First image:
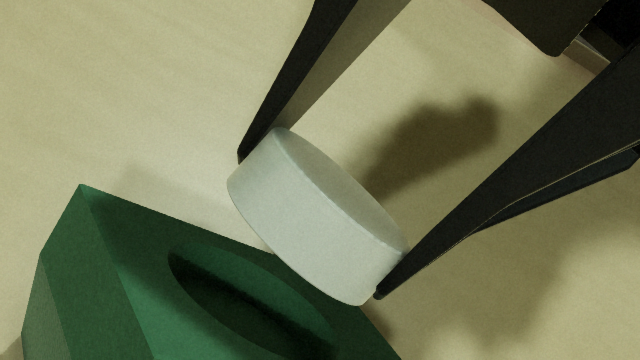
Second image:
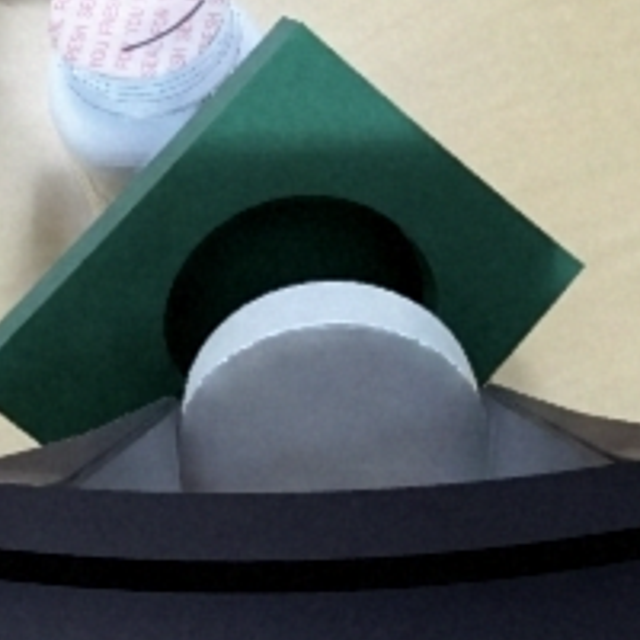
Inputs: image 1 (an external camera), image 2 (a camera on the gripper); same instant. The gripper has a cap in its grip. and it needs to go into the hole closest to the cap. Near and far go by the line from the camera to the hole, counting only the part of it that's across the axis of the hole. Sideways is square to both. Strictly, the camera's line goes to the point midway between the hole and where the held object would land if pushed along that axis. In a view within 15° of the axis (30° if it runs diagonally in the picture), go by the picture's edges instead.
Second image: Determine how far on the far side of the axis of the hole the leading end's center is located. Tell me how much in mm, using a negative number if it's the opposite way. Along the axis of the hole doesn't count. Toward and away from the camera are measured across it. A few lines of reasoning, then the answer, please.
The second image: leading end at (330, 410), hole at (305, 326)
The first image: leading end at (296, 239), hole at (255, 299)
Let g be the gap along the axis, d the offset away from the second image's camera, and s the offset to the right in the second image
s ≈ -2.6 mm
In the second image it looks 13.8 mm out along the axis: 0.38 g + 0.93 d + 0.02 s = 13.8
In the first image it looks 17.4 mm out along the axis: 0.94 g + 0.33 d - 0.08 s = 17.4
Solving: g = 15.2 mm, d = 8.7 mm
=> 8.7
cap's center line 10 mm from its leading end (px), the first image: (324, 209)
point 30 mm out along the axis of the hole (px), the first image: (323, 193)
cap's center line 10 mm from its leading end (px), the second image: (332, 439)
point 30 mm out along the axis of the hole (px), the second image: (343, 396)
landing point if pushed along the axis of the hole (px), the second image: (312, 375)
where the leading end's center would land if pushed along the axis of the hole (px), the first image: (264, 290)
